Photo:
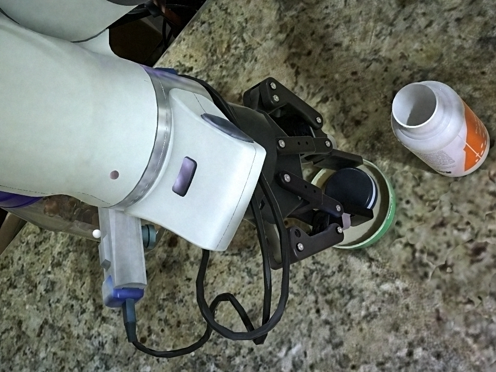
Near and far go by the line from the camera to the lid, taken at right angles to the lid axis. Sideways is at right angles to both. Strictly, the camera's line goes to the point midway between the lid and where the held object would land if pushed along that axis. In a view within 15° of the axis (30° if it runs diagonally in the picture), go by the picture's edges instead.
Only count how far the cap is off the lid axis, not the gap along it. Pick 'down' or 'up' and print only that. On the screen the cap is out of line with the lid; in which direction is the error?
up
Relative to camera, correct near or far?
Far
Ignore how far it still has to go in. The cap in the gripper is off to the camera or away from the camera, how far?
To the camera, 4 mm.
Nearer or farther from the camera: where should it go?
farther
